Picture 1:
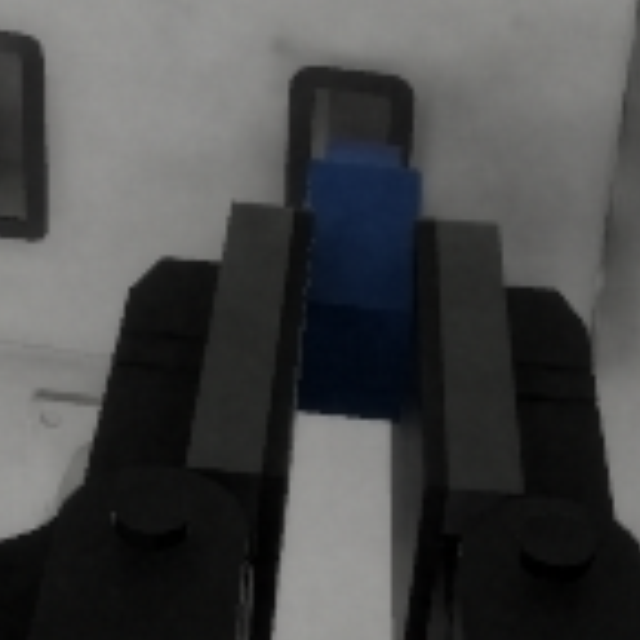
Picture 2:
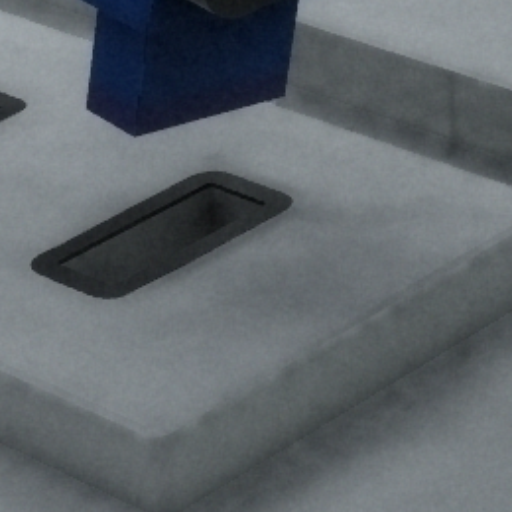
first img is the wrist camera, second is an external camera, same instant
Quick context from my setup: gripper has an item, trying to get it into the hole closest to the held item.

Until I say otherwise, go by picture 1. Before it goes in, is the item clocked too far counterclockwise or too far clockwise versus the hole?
clockwise
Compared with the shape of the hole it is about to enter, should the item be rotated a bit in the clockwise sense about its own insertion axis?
No
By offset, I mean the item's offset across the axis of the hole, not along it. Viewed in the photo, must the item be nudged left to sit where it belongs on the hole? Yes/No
Yes
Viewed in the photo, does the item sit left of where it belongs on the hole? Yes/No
No
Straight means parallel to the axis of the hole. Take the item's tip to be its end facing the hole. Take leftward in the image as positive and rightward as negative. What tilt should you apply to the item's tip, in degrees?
-6°
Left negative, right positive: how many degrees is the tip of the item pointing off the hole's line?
-6°
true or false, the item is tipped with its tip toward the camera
false
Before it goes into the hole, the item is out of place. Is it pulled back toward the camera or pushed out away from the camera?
Pulled back
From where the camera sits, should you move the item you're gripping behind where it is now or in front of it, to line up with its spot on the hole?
Behind
